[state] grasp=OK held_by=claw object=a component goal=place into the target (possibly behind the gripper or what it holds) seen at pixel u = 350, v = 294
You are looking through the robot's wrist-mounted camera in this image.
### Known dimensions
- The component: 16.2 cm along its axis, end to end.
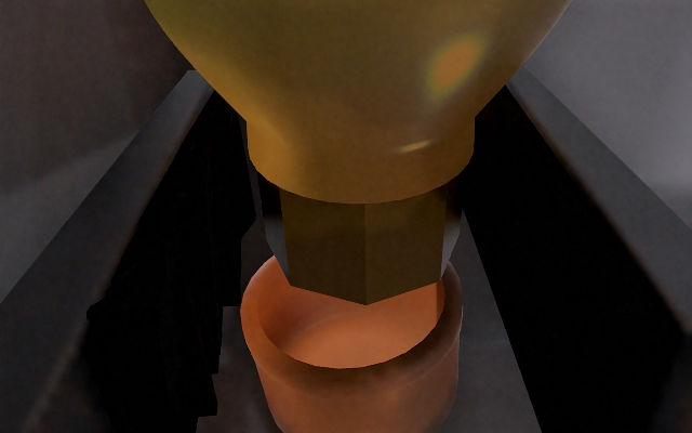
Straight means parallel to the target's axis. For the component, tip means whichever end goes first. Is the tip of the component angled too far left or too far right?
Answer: Too far left
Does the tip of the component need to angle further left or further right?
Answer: Further right
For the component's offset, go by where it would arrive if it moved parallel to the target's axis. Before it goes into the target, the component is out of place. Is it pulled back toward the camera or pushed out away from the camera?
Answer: Pushed out
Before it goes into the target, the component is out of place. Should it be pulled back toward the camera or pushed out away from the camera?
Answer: Pulled back
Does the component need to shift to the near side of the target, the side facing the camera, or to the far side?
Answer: near
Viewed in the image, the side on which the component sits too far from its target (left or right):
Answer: Right
